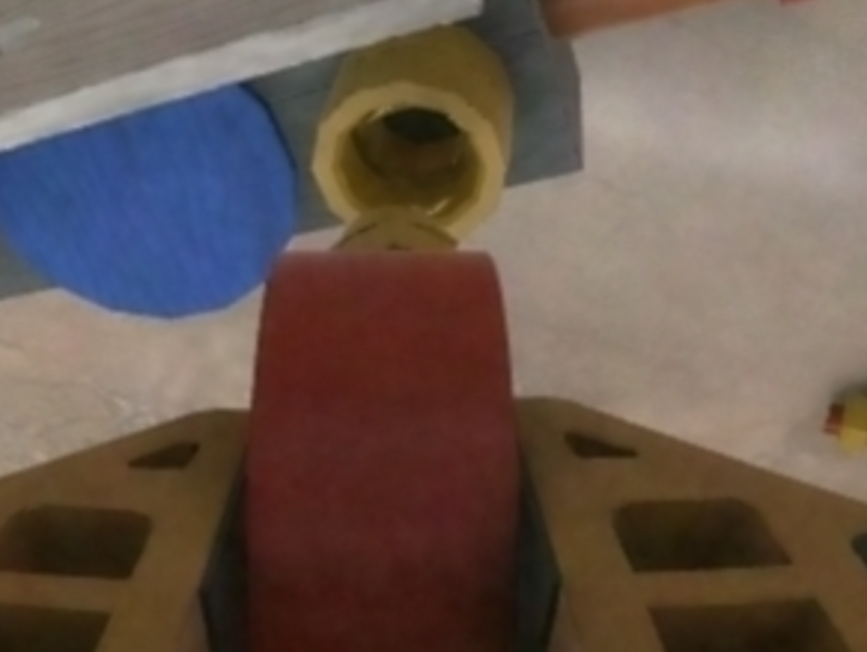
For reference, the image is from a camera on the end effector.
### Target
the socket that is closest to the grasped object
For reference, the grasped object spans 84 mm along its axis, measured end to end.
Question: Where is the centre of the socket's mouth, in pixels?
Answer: (408, 168)
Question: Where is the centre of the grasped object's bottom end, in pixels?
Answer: (393, 251)
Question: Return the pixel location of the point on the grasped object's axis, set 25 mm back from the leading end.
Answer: (394, 338)
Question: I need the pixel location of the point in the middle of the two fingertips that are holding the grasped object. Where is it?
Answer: (384, 443)
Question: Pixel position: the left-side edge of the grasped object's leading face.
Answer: (340, 241)
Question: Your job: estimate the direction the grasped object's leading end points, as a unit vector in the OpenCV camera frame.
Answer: [0.02, -0.33, 0.94]
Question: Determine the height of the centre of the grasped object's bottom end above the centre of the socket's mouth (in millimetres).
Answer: 20.8
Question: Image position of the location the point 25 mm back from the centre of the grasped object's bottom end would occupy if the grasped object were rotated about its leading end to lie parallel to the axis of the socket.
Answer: (365, 377)
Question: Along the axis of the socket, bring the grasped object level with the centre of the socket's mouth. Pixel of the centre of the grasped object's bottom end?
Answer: (411, 169)
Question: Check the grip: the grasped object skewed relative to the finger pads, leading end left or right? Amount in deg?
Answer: 0°
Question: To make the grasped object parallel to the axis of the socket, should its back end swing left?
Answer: Yes
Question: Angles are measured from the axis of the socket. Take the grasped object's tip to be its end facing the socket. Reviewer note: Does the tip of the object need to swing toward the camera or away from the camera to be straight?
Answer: The tip needs to swing 14° toward the camera.
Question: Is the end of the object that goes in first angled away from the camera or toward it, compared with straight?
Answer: away
